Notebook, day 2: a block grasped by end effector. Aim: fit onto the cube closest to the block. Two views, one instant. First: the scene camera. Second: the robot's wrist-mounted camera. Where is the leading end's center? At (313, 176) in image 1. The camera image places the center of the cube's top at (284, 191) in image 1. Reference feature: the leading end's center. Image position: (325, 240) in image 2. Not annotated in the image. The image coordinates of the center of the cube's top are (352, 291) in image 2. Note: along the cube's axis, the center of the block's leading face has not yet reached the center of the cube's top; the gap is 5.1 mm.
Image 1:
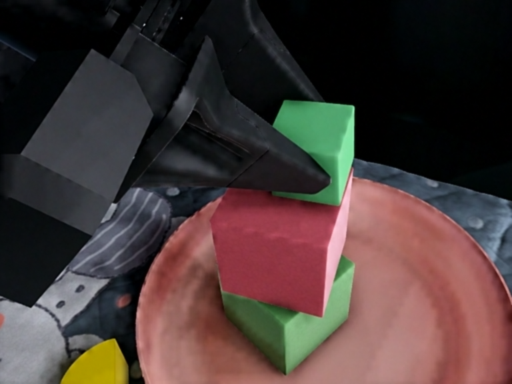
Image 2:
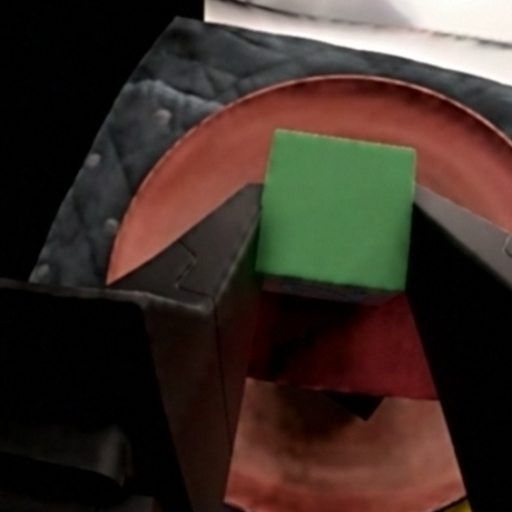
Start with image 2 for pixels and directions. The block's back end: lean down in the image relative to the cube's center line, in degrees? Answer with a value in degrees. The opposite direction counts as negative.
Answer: +4
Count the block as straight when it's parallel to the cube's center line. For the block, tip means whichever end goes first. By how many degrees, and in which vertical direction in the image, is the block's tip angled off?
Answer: 4° up
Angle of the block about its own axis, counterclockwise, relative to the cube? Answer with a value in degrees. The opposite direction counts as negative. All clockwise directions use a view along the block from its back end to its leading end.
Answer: 0
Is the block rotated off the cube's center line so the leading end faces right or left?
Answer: left
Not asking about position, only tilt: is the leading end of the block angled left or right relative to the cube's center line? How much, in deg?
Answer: 7° left
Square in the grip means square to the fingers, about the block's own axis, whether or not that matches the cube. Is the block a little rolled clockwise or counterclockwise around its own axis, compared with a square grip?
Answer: clockwise
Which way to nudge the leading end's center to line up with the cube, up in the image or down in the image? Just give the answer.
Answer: down
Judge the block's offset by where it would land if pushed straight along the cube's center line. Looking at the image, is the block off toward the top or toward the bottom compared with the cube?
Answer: It's off toward the top of the image.
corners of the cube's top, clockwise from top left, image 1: (250, 147), (354, 166), (328, 247), (208, 220)
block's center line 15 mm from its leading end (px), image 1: (311, 150)
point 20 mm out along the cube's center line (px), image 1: (283, 155)
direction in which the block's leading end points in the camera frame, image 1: [0.15, 0.65, 0.74]
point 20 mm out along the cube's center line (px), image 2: (353, 273)
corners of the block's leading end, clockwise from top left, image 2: (276, 176), (389, 192), (378, 306), (256, 289)
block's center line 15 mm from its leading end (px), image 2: (331, 225)
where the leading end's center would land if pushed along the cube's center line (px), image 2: (326, 246)
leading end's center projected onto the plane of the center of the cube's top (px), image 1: (313, 184)
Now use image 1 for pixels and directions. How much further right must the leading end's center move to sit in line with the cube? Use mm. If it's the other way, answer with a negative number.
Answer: -12.4
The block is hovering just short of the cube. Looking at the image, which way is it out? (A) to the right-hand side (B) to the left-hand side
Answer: A
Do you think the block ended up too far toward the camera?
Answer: No
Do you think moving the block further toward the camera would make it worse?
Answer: No
